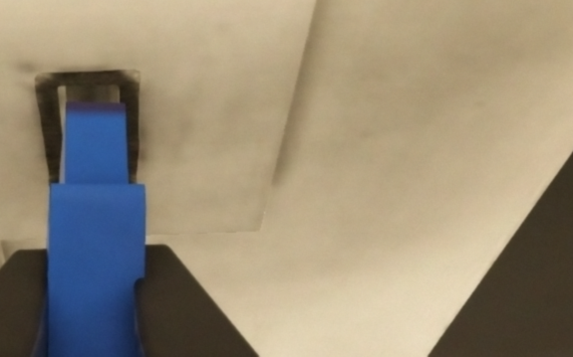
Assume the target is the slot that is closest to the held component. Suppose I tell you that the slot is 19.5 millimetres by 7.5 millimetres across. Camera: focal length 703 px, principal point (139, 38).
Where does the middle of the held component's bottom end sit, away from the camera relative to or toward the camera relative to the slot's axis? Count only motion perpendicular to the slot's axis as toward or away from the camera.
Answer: Toward
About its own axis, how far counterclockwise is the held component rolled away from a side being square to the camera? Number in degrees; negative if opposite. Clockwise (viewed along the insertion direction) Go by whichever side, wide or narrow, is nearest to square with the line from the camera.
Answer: -4
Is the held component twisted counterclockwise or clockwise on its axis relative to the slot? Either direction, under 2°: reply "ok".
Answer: Clockwise
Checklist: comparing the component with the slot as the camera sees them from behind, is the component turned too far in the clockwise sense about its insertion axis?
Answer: Yes
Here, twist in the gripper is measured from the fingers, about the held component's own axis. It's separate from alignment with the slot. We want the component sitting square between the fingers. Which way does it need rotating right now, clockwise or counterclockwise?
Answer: It needs rotating counterclockwise, by 6°.
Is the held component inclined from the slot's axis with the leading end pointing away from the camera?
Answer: No
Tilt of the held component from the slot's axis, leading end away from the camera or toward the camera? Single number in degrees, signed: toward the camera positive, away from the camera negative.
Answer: 12
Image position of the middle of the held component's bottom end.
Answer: (89, 140)
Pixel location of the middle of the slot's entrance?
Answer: (90, 136)
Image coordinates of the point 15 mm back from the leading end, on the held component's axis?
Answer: (90, 267)
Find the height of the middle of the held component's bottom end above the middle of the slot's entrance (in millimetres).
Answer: 4.2
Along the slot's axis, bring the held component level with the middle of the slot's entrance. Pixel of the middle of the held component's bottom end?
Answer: (89, 113)
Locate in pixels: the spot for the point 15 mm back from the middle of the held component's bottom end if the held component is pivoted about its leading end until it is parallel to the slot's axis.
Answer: (88, 255)
